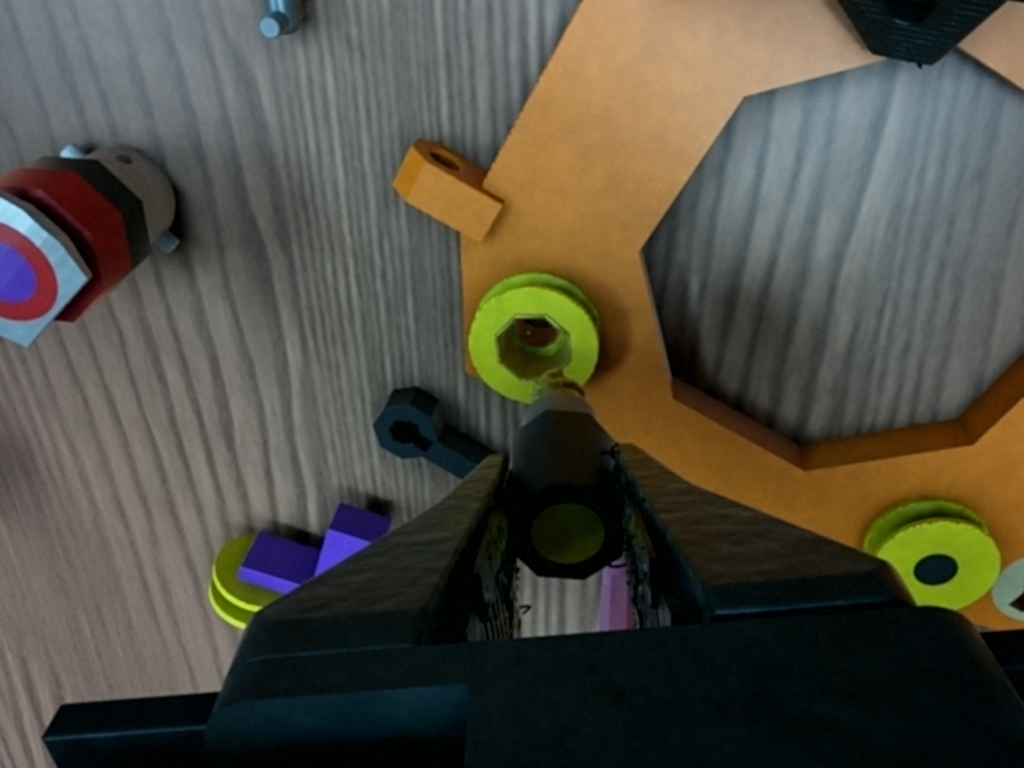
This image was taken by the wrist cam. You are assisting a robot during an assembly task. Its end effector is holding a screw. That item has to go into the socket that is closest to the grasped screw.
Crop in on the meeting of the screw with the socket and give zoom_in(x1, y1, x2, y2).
zoom_in(410, 210, 720, 520)
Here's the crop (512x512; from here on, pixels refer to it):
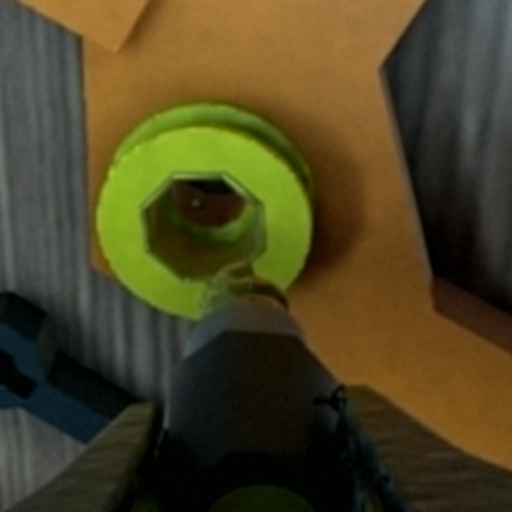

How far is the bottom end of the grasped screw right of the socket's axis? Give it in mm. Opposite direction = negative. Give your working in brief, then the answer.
Leading end at (243, 297), socket at (203, 229)
Gap along the axis ≈ 28.4 mm
Pushed straight in, it lands at (258, 205)
Its miss has a component of 49.3 px right
Scale that way ≈ 6.4 px/mm
Offset = 49.3 / 6.4 = 7.7 mm
So: 7.7

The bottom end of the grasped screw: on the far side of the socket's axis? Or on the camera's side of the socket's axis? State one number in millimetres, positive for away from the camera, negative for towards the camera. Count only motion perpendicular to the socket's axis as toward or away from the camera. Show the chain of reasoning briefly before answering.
Leading end at (243, 297), socket at (203, 229)
Gap along the axis ≈ 28.4 mm
Pushed straight in, it lands at (258, 205)
Its miss has a component of 33.9 px towards the camera
Scale that way ≈ 5.68 px/mm
Offset = 33.9 / 5.68 = 6.0 mm
So: -6.0

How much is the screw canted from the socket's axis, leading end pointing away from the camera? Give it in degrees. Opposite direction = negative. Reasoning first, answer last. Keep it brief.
If it were straight, the screw would be seen about 31° from end-on
It's seen about 28° from end-on
Its rear end leans 31 - 28 = 3° towards the camera, so its leading end points away from the camera
So: 3

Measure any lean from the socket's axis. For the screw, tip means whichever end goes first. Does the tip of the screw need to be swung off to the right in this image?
Yes.

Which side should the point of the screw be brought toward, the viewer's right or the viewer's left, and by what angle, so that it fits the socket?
The viewer's right, 6°
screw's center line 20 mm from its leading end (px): (248, 371)
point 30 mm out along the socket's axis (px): (181, 328)
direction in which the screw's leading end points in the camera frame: [0.01, -0.46, 0.89]
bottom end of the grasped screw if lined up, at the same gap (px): (182, 323)
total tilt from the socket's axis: 7°
